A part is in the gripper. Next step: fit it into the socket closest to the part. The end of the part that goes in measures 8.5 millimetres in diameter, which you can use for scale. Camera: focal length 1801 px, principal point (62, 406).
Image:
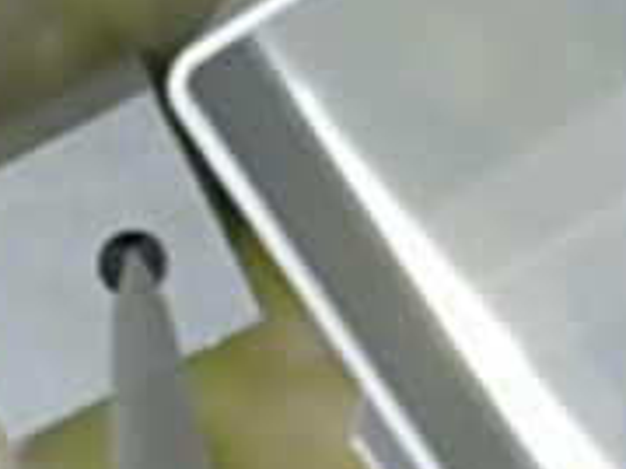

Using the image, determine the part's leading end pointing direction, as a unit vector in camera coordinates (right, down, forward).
[0.01, -0.32, 0.95]

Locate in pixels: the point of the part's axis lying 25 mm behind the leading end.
(138, 296)

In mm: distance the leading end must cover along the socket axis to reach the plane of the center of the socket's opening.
Unclear when looking along the axis: roughly 0 to 20 mm. A look from the side would help.

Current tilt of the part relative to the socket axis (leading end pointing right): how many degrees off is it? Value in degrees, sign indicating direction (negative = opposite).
1

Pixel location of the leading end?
(133, 256)

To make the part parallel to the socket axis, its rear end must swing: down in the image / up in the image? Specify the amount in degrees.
1° up

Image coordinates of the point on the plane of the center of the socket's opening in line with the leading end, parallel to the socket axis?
(132, 247)

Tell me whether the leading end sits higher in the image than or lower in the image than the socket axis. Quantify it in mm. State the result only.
3 mm higher

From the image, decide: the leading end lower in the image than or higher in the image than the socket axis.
higher

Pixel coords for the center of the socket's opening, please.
(132, 264)

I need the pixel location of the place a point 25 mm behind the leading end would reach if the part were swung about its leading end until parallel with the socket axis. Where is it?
(140, 295)
